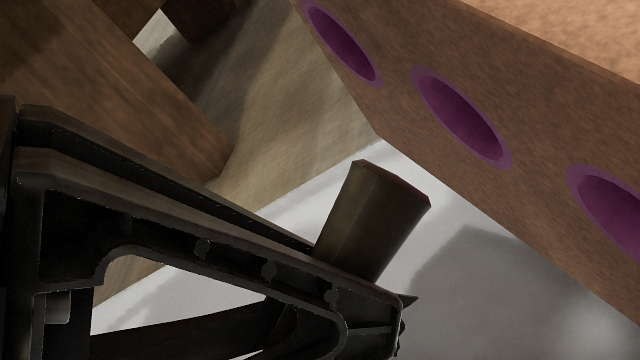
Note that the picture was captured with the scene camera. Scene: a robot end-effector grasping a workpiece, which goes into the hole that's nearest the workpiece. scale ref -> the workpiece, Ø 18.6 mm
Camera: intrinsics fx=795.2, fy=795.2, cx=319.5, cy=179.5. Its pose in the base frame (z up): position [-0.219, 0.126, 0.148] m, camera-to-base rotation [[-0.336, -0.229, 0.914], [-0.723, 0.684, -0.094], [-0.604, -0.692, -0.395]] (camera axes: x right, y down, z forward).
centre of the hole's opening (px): (459, 118)
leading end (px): (396, 174)
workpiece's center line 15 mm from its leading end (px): (359, 238)
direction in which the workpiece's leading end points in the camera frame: [0.50, -0.86, -0.03]
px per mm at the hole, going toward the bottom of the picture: 4.9
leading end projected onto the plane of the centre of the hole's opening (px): (458, 116)
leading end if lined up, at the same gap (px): (398, 176)
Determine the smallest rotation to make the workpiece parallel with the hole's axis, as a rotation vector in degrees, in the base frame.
[18, 0, 0]
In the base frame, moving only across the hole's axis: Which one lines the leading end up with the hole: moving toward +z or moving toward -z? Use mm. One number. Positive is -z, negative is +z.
+0.6
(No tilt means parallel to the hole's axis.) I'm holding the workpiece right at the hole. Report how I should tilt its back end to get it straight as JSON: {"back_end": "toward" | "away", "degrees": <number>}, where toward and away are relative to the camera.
{"back_end": "toward", "degrees": 8}
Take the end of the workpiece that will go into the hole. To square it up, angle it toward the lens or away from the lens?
Away from the lens
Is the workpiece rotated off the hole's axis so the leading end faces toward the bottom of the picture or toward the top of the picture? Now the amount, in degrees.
16° up
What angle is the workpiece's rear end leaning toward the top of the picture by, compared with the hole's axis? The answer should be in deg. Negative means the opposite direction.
-16
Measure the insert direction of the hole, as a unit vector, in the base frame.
[0.00, -1.00, 0.00]
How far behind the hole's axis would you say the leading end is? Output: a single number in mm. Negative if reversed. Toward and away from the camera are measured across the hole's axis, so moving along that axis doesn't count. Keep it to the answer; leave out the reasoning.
-0.3
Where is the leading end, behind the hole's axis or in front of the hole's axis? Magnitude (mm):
0.3 mm in front
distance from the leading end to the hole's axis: 0.6 mm
